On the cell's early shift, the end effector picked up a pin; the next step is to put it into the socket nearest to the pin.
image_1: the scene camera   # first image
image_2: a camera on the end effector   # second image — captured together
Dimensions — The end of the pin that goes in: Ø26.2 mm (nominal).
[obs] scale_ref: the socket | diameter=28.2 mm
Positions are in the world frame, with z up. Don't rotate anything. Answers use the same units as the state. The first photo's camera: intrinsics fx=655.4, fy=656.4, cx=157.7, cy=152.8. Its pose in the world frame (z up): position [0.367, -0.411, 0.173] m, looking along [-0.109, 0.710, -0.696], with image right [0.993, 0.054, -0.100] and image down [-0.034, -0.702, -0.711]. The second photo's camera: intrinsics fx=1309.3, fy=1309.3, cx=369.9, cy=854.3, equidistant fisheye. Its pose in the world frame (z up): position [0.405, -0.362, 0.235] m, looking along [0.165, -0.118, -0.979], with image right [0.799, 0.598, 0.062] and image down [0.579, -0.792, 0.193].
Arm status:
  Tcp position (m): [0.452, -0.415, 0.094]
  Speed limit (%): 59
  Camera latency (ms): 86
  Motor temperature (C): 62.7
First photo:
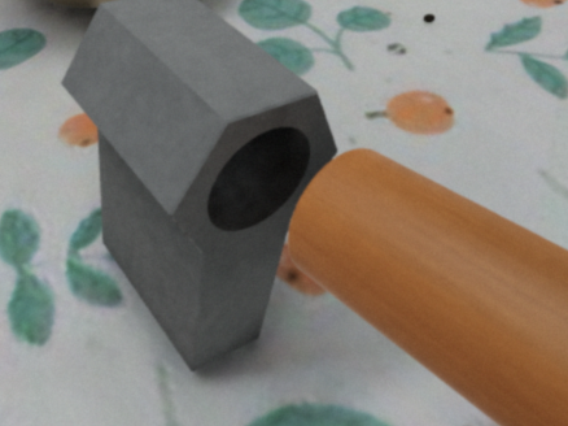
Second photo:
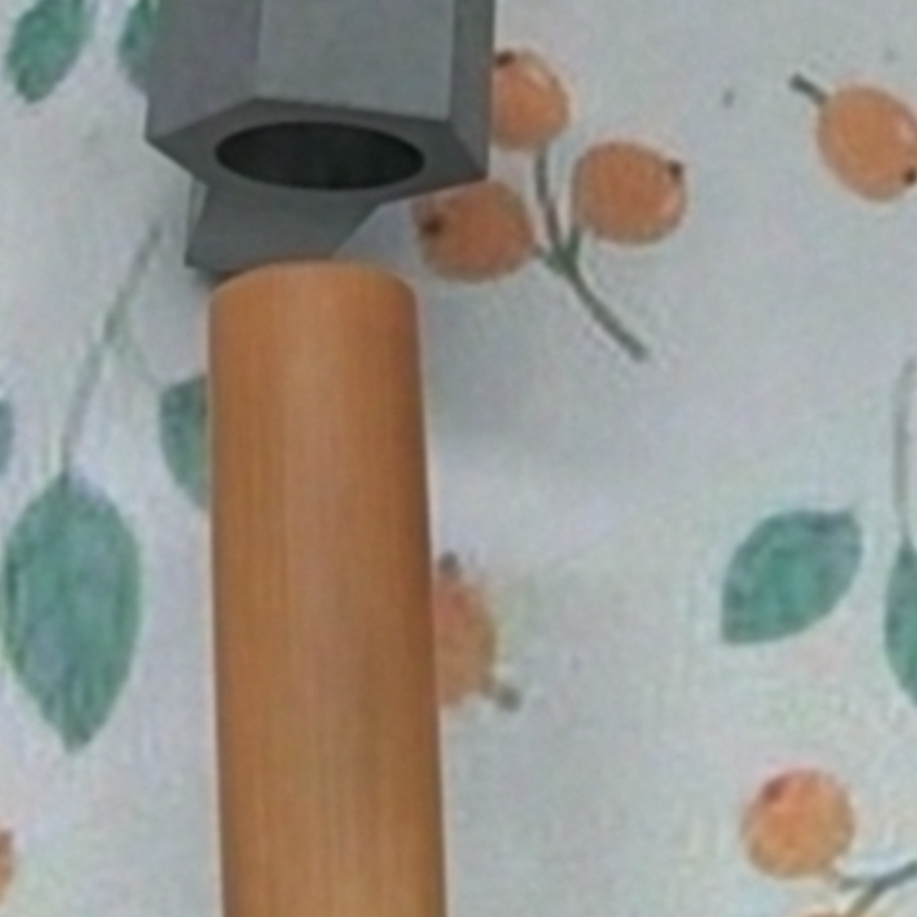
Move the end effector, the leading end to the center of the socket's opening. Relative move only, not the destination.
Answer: [-0.013, 0.018, -0.012]

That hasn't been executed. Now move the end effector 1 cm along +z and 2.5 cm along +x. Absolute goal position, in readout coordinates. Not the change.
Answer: [0.477, -0.415, 0.104]
